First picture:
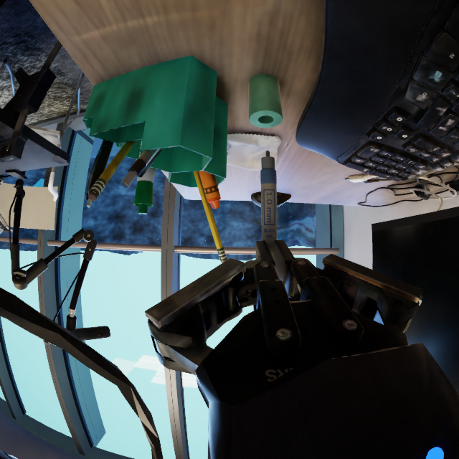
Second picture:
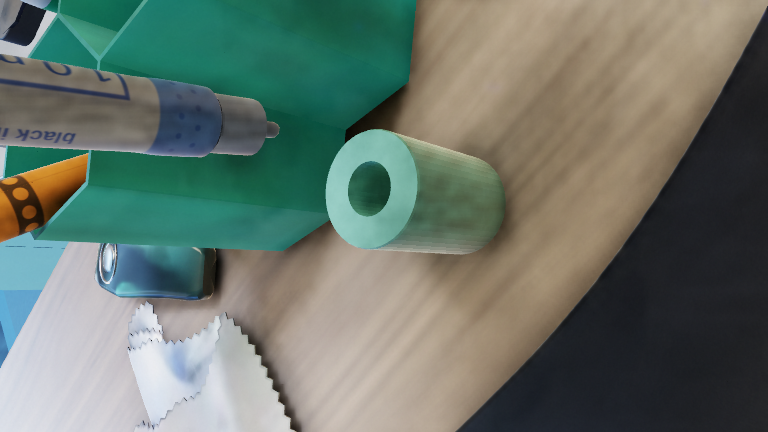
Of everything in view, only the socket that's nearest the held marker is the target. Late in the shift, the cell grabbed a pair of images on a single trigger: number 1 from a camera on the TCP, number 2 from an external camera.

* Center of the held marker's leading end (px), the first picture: (267, 150)
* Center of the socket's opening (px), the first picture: (265, 119)
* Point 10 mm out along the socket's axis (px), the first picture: (266, 129)
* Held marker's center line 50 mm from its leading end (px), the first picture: (269, 214)
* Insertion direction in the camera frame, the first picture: [0.02, -1.00, 0.09]
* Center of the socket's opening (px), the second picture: (368, 188)
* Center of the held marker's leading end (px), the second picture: (277, 130)
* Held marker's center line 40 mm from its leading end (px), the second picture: (53, 105)
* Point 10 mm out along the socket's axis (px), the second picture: (340, 183)
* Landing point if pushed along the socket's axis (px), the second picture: (387, 157)
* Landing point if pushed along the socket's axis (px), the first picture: (265, 114)
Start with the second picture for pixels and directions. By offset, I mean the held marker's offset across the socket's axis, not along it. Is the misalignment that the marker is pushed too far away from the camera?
No
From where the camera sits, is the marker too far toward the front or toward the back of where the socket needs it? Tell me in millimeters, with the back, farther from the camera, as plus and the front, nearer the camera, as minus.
-3.7 mm
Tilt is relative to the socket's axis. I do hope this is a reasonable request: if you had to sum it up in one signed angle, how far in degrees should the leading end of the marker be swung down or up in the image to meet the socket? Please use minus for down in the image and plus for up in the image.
-6.0°
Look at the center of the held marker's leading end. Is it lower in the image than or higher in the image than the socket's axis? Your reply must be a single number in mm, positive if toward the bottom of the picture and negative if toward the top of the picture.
-8.1
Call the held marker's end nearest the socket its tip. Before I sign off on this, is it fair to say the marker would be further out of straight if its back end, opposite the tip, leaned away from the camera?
Yes
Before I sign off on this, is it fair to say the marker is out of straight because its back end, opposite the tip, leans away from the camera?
Yes
